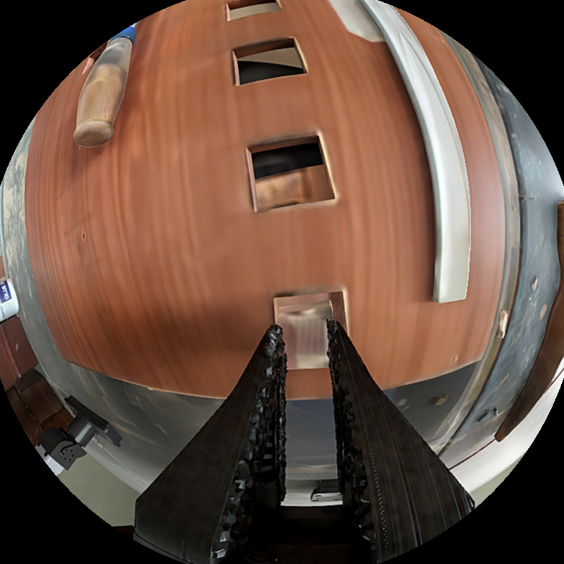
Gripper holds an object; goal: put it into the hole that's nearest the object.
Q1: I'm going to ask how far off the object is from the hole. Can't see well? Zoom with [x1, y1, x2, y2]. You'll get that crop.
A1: [240, 230, 420, 410]
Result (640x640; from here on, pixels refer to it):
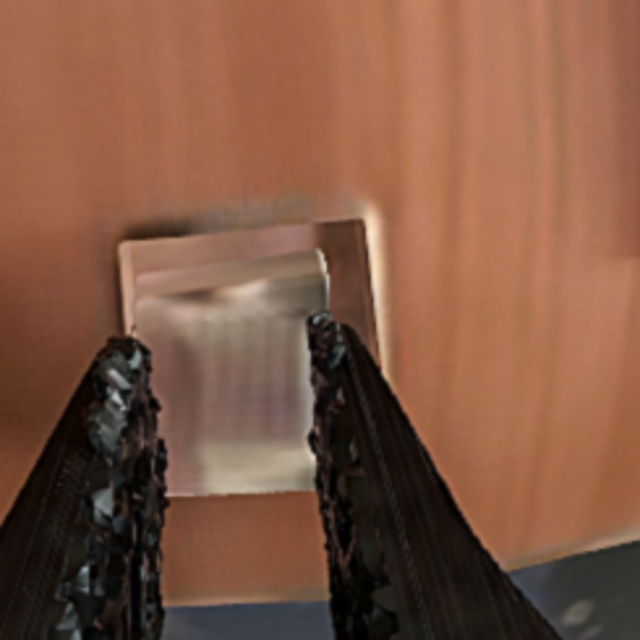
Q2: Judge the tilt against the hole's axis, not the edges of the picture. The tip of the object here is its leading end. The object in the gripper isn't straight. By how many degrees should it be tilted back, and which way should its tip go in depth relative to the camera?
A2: 8°, tip away from the camera
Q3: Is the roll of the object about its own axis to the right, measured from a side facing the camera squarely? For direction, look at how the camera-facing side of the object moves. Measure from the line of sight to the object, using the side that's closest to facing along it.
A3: No
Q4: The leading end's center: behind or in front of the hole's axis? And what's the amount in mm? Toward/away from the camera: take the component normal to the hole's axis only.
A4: 1 mm in front
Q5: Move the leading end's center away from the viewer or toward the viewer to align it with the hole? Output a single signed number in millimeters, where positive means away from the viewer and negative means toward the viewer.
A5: 1
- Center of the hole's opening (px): (248, 332)
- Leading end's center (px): (233, 370)
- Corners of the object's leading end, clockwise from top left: (123, 261), (321, 245), (323, 455), (161, 465)
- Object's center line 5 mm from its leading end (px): (233, 396)
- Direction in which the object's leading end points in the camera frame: [0.09, -0.42, 0.90]
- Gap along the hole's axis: 12 mm
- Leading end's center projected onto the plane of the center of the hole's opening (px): (232, 326)
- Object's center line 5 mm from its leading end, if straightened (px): (233, 391)
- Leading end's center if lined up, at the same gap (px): (250, 376)
